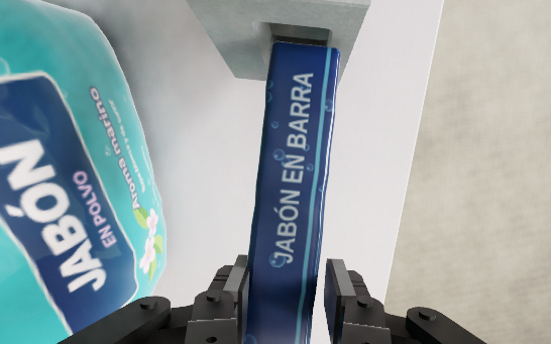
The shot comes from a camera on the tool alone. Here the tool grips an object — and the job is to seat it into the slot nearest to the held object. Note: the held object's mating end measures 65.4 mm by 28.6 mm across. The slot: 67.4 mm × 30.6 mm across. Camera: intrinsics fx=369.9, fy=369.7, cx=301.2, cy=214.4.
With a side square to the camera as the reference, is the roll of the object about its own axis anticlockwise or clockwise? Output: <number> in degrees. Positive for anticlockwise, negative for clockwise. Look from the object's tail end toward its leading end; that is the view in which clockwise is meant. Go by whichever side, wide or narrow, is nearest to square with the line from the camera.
0

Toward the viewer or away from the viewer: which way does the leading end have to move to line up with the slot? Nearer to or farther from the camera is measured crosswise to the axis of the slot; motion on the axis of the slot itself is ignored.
Toward

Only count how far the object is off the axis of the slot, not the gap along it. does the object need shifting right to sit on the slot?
no

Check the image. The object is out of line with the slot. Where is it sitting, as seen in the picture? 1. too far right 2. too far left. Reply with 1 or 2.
1

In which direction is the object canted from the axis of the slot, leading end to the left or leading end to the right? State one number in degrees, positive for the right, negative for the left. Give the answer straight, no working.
1

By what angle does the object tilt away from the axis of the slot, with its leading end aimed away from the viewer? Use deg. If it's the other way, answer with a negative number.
6

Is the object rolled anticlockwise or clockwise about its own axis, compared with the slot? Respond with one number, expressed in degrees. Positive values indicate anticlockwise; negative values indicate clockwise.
-1
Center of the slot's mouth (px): (294, 56)
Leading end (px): (304, 73)
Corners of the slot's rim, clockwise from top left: (250, 20), (334, 29), (323, 79), (267, 74)
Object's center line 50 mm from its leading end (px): (292, 178)
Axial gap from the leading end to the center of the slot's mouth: 5.0 mm
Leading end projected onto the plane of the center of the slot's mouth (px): (305, 62)
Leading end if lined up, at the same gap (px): (293, 67)
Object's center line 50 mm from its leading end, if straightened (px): (294, 178)
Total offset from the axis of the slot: 9.1 mm
